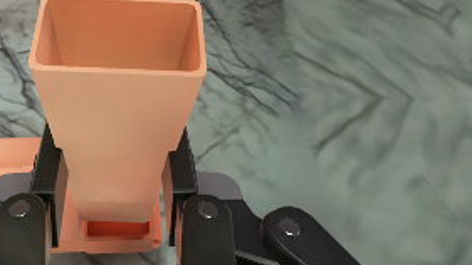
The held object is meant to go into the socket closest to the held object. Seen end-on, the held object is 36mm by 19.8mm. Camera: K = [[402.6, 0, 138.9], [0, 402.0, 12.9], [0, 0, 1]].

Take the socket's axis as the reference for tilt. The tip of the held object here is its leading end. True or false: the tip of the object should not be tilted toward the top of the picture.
True
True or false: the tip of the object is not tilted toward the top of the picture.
False
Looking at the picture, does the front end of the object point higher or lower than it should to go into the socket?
higher
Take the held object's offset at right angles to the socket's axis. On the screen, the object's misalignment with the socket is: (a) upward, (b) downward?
(a) upward
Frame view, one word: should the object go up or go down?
down
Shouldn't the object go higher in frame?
No
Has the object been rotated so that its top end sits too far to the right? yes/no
yes
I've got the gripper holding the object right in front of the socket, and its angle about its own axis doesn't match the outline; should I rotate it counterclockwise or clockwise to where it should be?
Rotate it 3° counterclockwise.
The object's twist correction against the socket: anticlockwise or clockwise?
The twist correction is anticlockwise.
